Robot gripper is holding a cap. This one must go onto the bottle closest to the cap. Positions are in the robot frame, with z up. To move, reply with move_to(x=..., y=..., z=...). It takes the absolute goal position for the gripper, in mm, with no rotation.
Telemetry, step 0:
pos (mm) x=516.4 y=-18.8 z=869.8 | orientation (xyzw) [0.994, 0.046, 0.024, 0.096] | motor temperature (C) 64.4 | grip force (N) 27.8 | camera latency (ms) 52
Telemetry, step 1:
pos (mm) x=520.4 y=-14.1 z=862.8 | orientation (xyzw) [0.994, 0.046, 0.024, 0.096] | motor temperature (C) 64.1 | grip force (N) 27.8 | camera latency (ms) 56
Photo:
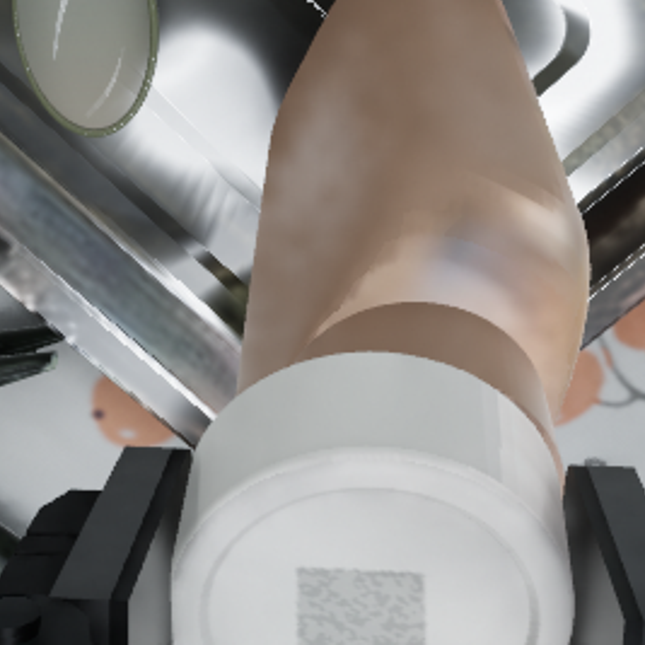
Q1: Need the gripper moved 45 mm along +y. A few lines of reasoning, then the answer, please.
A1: Now at x=520.4 y=-14.1 z=862.8
Move by x=0.0 y=45.0 z=0.0
x: 520.4 + 0.0 = 520.4
y: -14.1 + 45.0 = 30.9
z: 862.8 + 0.0 = 862.8
So: move_to(x=520.4, y=30.9, z=862.8)
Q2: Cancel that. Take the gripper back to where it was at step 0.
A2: move_to(x=516.4, y=-18.8, z=869.8)
